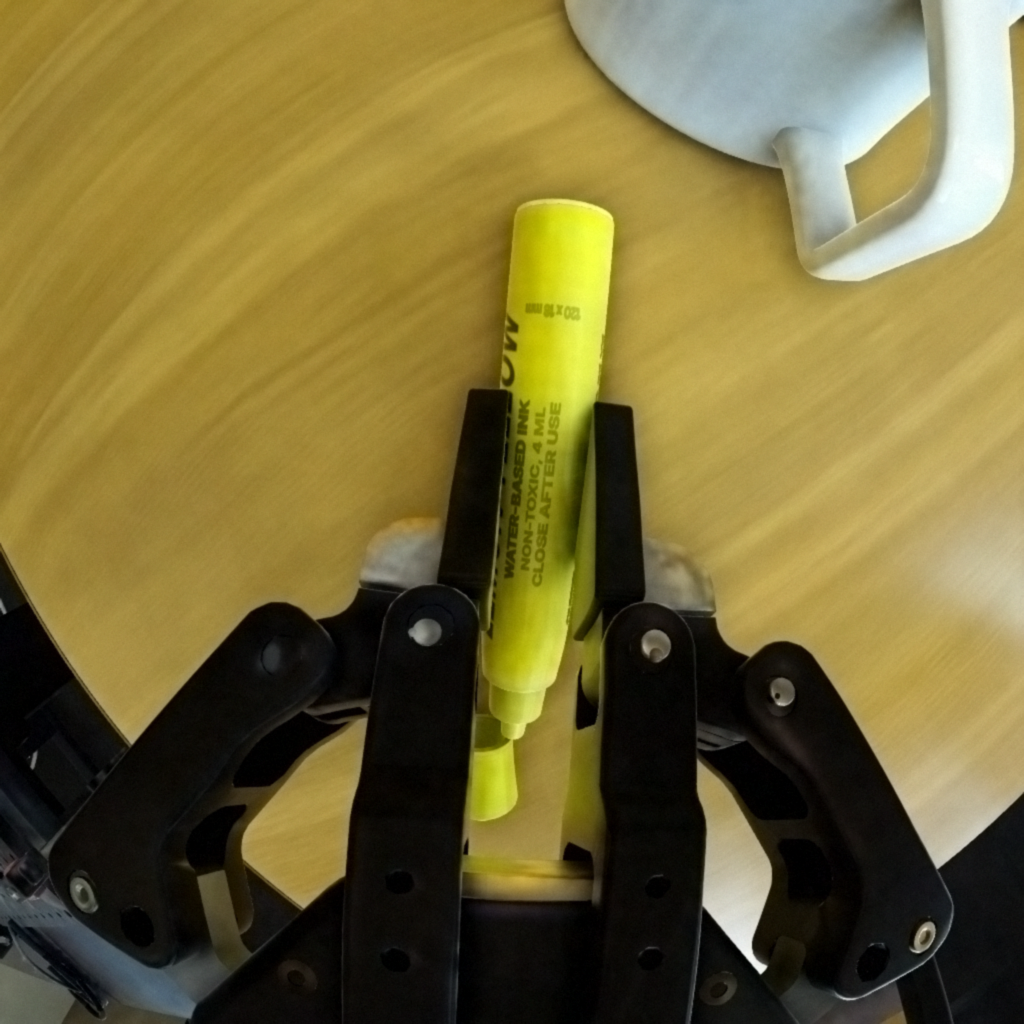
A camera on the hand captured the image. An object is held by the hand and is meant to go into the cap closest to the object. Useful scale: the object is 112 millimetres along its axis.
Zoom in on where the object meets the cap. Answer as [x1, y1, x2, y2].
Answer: [430, 640, 610, 820]
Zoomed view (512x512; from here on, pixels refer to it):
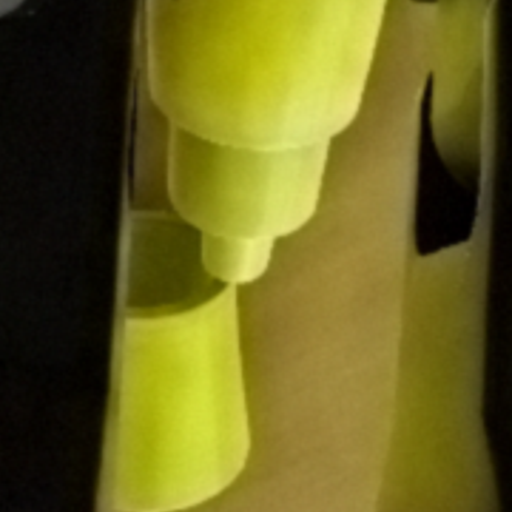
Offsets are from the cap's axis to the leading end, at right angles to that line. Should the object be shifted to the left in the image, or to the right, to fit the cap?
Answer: It should be shifted to the left.
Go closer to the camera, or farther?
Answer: Farther.
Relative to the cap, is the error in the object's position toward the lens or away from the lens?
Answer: Toward the lens
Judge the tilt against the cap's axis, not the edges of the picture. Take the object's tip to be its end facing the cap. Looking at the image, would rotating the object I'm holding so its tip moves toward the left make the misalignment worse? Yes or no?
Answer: Yes
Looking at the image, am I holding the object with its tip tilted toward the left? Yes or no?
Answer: Yes
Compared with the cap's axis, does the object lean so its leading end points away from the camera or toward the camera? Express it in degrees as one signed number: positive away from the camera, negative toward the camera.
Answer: 2.5
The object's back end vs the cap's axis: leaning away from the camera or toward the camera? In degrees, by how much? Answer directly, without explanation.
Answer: Toward, 2.5°
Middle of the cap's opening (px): (142, 260)
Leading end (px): (232, 281)
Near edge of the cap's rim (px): (140, 307)
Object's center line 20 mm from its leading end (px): (255, 82)
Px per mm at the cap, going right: 11.9
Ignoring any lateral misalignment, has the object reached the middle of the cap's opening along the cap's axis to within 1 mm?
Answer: Yes
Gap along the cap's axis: 0.6 mm
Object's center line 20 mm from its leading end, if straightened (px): (235, 75)
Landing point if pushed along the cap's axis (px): (232, 286)
